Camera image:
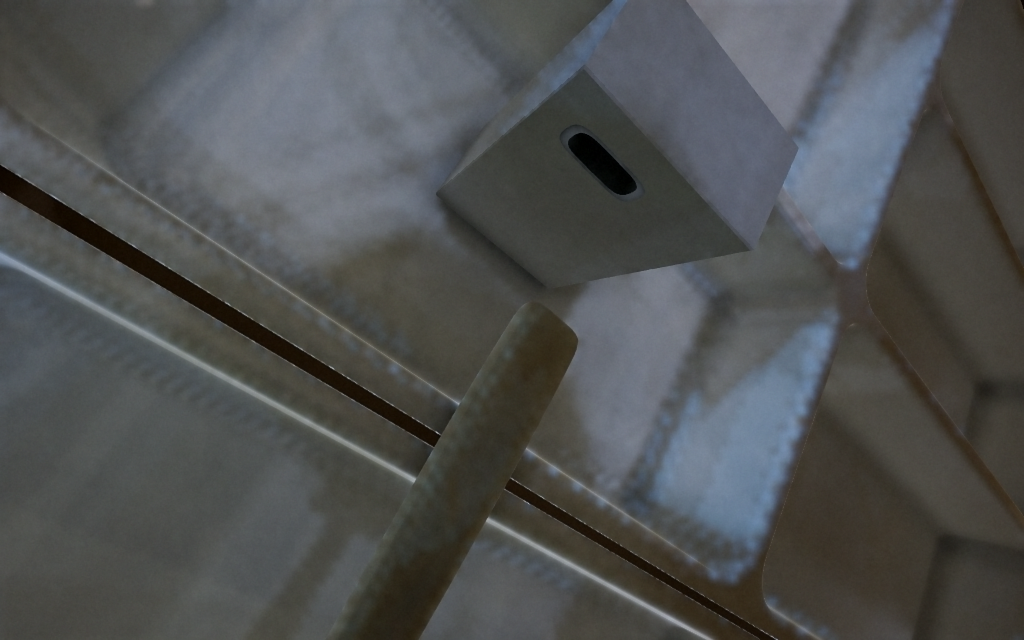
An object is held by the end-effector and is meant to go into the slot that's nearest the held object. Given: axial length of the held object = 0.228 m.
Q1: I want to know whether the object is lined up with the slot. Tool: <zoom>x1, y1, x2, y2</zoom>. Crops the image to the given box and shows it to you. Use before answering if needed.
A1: <zoom>290, 30, 900, 640</zoom>
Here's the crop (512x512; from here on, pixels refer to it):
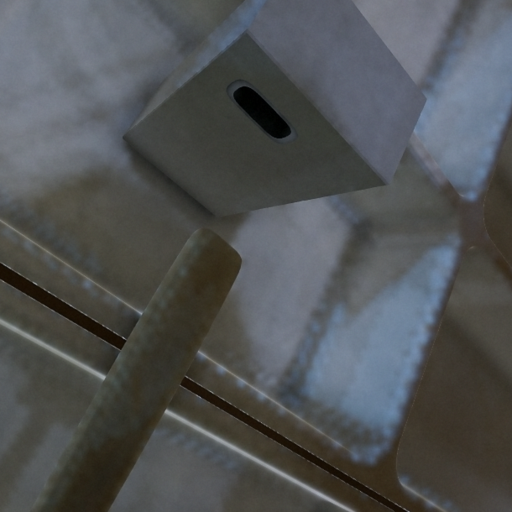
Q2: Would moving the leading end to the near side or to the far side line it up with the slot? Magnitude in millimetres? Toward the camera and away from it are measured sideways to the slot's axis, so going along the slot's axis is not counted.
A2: near side, 6.0 mm
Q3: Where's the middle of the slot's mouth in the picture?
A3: (262, 113)
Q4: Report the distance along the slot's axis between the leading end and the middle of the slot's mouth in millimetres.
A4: 31.3 mm
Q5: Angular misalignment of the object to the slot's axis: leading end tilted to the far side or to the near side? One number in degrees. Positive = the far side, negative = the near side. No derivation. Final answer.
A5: 5.5
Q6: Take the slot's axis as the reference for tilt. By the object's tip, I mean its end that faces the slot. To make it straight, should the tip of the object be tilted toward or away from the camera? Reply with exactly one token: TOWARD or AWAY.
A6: TOWARD
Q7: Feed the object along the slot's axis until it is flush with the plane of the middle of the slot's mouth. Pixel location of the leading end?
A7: (279, 140)
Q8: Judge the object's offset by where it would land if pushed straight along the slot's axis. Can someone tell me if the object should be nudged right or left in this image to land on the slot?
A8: It should be nudged left.
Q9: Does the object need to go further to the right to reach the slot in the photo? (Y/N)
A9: N
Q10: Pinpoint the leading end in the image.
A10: (222, 240)
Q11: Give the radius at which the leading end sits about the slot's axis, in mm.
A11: 9.2 mm
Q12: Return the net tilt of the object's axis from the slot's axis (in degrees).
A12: 5.5 deg
